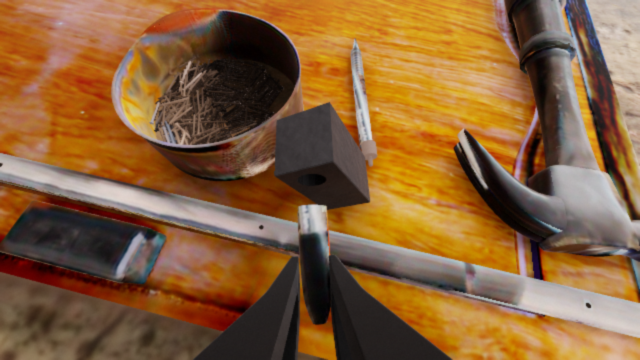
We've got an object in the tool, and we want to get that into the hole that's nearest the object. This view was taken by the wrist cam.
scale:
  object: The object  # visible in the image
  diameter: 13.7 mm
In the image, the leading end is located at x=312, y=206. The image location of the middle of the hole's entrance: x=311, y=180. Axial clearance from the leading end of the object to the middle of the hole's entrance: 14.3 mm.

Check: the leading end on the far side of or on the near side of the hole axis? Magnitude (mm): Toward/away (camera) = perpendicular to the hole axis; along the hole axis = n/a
2.5 mm to the near side
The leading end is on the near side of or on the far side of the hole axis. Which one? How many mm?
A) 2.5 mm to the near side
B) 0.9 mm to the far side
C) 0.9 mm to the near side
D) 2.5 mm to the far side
A
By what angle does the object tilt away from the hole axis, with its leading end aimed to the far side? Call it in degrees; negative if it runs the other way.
-10
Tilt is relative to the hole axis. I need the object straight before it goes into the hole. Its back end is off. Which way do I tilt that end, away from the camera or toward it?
Toward the camera.
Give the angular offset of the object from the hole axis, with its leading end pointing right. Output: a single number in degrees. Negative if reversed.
-1
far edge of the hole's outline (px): x=311, y=185
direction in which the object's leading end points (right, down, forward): [-0.05, -0.97, 0.24]
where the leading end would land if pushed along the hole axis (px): x=311, y=178
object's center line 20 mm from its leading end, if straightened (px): x=313, y=251
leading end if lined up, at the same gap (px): x=312, y=208
